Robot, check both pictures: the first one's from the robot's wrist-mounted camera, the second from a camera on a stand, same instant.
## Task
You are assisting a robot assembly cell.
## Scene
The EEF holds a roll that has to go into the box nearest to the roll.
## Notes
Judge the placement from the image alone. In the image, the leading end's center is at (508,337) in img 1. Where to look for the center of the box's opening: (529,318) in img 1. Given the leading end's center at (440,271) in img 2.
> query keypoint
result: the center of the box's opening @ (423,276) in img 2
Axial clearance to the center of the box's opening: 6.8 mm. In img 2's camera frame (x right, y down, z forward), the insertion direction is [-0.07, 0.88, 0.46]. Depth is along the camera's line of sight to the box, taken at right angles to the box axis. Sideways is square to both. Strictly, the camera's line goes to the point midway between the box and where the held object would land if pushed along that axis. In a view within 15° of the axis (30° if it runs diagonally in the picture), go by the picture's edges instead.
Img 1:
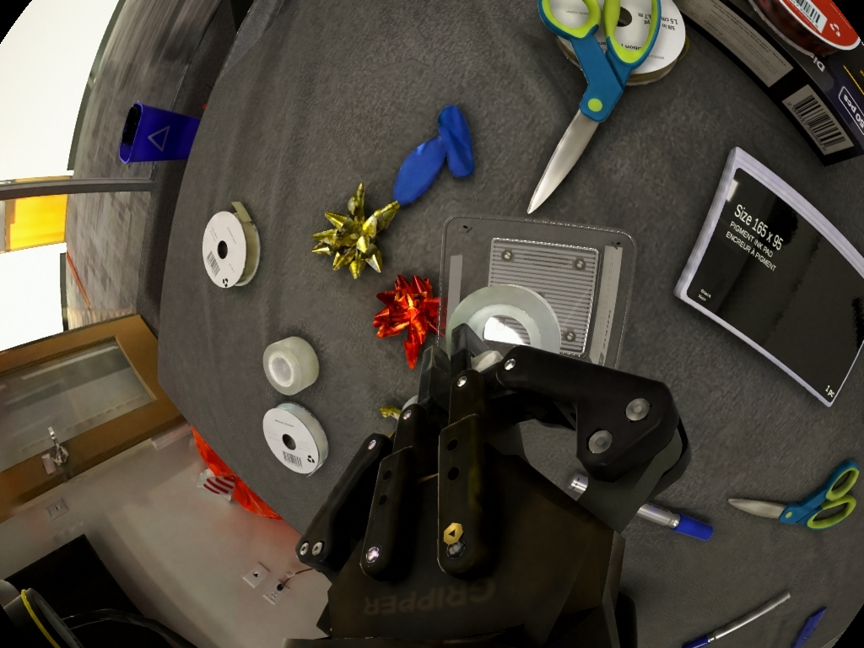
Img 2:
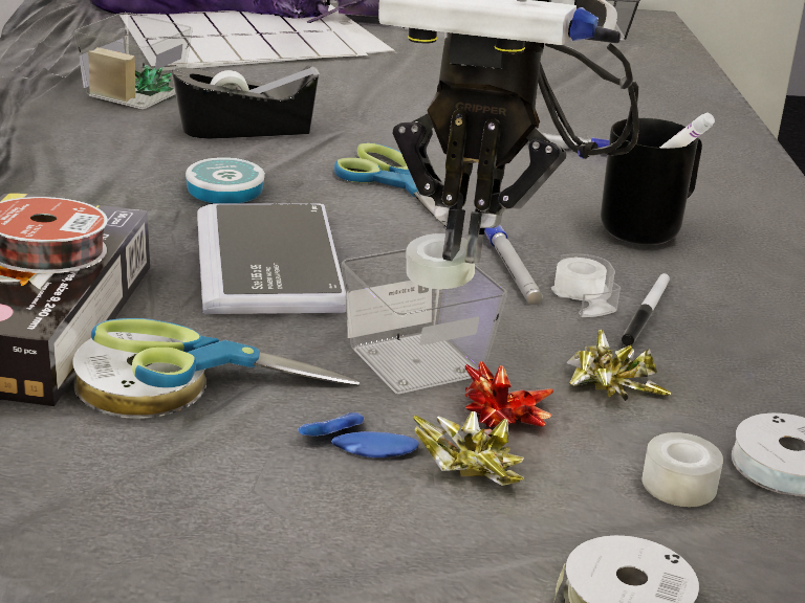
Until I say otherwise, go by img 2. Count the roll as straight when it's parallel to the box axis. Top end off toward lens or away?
toward

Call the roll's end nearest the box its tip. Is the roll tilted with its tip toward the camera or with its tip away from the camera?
It's tilted 4° with its tip away from the camera.

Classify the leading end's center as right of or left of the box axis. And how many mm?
Right, 12.9 mm

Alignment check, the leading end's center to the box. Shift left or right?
Left

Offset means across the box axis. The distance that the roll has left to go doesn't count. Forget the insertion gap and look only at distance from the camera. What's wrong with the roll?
Too close to the camera.

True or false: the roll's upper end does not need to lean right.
false
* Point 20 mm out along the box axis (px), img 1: (525,327)
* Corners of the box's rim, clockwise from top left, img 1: (446,216), (634,236), (601,417), (435,387)
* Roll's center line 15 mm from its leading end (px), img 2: (440,255)
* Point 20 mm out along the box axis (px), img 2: (425,253)
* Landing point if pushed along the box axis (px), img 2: (439,279)
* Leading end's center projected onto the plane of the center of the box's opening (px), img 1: (510,334)

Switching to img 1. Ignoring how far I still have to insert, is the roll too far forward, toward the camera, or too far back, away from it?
It's too far back.

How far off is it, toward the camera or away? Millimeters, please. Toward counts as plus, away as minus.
-12.1 mm

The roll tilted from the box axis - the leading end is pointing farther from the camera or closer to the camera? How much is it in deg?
Farther, 5°
